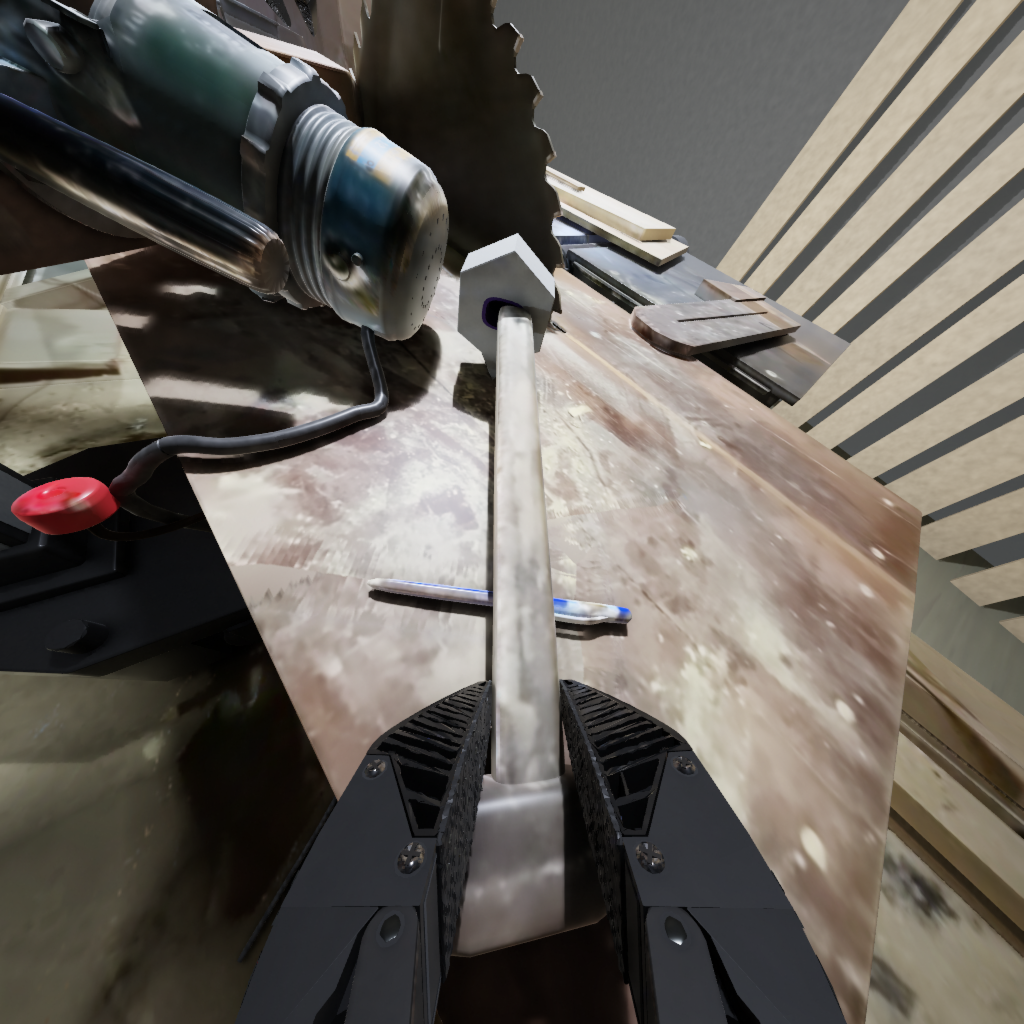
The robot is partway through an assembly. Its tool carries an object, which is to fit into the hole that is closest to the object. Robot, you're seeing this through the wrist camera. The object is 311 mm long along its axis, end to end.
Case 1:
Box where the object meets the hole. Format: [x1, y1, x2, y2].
[450, 270, 580, 400]
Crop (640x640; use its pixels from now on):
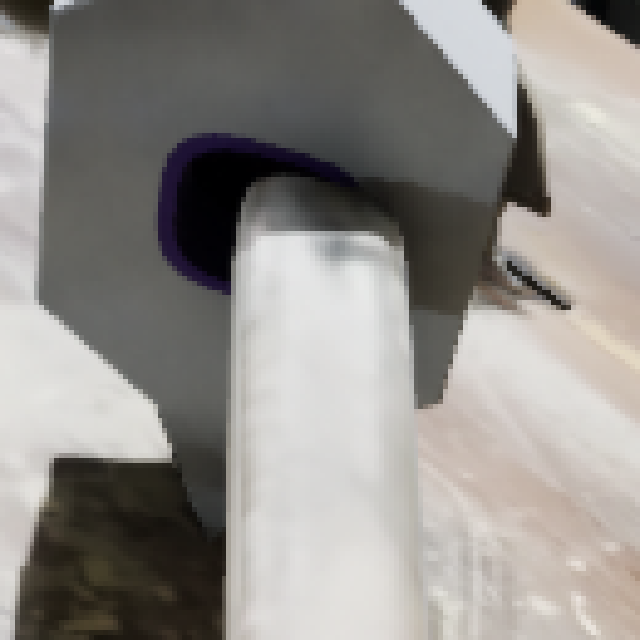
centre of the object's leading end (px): (317, 232)
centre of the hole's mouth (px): (263, 226)
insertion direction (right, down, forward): [0.07, -0.83, 0.56]
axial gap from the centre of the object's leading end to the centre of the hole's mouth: 2.3 mm
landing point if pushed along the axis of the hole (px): (318, 226)
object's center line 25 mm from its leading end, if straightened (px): (307, 310)
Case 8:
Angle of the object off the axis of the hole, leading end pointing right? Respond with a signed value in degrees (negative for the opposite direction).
-6.0
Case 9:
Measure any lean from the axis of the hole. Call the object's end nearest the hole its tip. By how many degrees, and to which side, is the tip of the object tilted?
6.0° to the left
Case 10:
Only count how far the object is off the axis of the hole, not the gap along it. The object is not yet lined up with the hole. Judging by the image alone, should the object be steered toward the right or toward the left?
Toward the left
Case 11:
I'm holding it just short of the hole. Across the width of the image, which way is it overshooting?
To the right.
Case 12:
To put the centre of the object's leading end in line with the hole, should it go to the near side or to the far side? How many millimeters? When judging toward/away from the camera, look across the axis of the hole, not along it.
1.8 mm to the far side
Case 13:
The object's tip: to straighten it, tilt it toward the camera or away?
Away, by 6.7°.
